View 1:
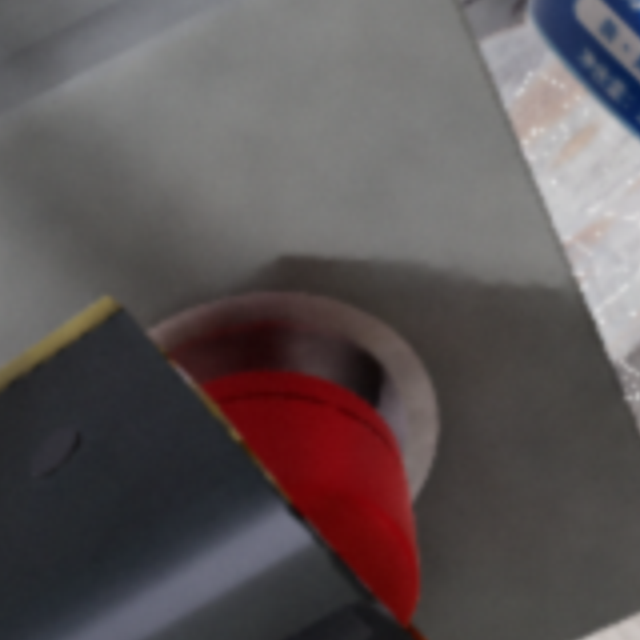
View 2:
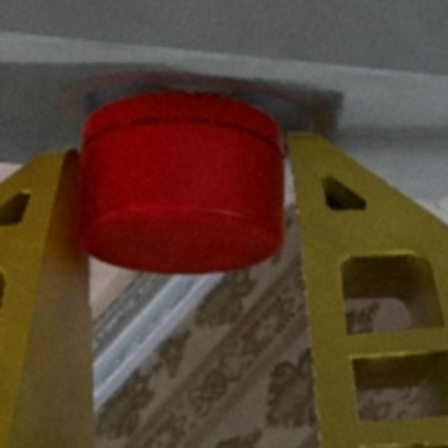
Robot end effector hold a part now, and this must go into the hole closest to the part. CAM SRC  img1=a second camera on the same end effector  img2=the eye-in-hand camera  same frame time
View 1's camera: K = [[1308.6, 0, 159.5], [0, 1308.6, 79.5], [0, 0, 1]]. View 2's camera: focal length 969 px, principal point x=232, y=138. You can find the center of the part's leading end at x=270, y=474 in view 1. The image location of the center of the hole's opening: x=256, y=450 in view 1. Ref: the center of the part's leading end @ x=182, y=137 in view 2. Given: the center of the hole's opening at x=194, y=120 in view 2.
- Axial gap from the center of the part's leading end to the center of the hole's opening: 0.0028 m
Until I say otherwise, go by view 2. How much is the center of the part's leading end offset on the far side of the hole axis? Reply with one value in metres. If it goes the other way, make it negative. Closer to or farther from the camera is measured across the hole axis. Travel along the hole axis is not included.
+0.0004
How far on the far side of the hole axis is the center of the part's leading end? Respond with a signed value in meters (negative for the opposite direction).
+0.0004
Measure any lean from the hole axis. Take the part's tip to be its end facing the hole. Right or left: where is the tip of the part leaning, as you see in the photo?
left
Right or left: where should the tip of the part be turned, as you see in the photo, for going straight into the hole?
right
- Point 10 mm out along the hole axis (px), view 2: x=188, y=186
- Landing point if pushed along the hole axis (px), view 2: x=183, y=119
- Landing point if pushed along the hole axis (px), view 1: x=265, y=458
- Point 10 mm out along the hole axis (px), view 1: x=274, y=512
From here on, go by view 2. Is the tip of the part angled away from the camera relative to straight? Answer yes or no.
yes
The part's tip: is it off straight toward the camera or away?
Away, by 10°.
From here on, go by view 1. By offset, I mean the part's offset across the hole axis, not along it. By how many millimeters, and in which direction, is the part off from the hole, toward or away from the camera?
1.4 mm away from the camera
